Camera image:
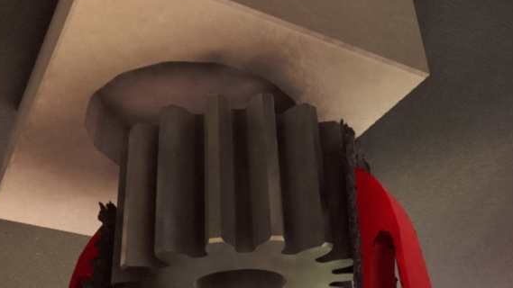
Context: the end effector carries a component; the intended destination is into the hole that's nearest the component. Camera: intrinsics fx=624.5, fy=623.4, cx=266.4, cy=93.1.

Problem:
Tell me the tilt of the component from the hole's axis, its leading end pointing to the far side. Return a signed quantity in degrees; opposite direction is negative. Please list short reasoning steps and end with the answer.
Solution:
Leading end at (235, 152)
20 mm back along its center line: (239, 254)
If it were straight, that would be at (233, 251)
The difference has a component of 3.3 px to the far side
At about 2.4 px/mm, that's 3.3 / 2.4 = 1.4 mm
Its rear end leans asin(1.4 / 20) = 4° that way, so its leading end points to the near side
=> -4
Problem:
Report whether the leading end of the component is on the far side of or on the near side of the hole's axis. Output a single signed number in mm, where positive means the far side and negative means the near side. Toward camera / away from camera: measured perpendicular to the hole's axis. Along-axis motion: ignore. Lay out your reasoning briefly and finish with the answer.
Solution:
Leading end at (235, 152), hole at (195, 131)
Gap along the axis ≈ 7.7 mm
Pushed straight in, it lands at (235, 120)
Its miss has a component of 13.0 px to the near side
Scale that way ≈ 2.84 px/mm
Offset = 13.0 / 2.84 = 4.6 mm
=> -4.6
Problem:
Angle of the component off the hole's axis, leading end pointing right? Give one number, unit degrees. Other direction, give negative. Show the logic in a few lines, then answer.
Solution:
Leading end at (235, 152)
20 mm back along its center line: (239, 254)
If it were straight, that would be at (233, 251)
The difference has a component of 5.7 px right
At about 5.8 px/mm, that's 5.7 / 5.8 = 1.0 mm
Its rear end leans asin(1.0 / 20) = 3° that way, so its leading end points left
=> -3
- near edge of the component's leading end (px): (241, 90)
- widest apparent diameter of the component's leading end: 225 px
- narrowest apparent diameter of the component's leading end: 107 px
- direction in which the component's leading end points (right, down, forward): [-0.06, -0.83, 0.55]
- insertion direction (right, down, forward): [-0.02, -0.79, 0.61]
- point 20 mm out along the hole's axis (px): (189, 221)
